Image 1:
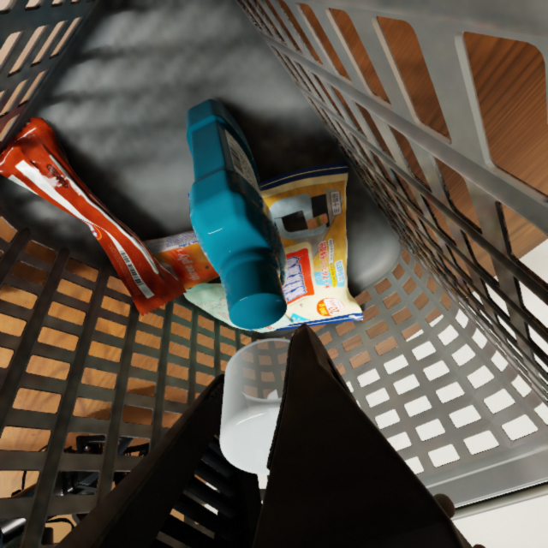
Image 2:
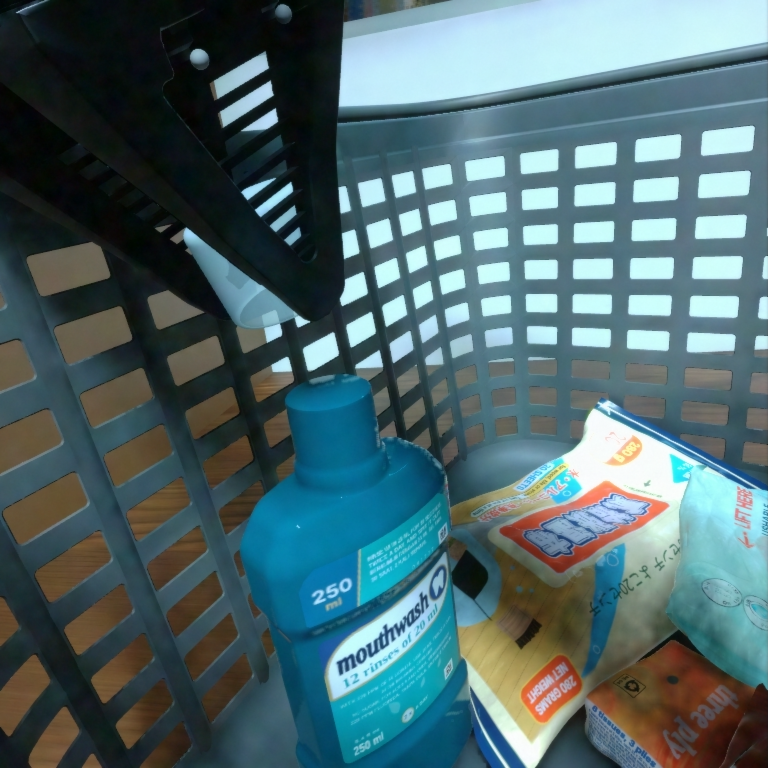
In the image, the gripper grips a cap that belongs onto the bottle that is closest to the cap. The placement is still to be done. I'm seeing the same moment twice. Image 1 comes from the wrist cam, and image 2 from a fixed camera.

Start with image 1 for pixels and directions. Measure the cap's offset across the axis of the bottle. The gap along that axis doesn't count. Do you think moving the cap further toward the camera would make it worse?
Yes

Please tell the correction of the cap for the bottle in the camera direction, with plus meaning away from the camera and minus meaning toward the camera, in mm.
+6 mm

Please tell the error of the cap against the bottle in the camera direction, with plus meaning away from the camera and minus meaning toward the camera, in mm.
-6 mm

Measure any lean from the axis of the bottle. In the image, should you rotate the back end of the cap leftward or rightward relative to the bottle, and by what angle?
Rightward, 5°

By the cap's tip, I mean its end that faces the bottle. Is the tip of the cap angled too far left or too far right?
Too far right

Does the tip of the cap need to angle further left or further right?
Further left

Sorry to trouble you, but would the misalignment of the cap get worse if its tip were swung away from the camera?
Yes
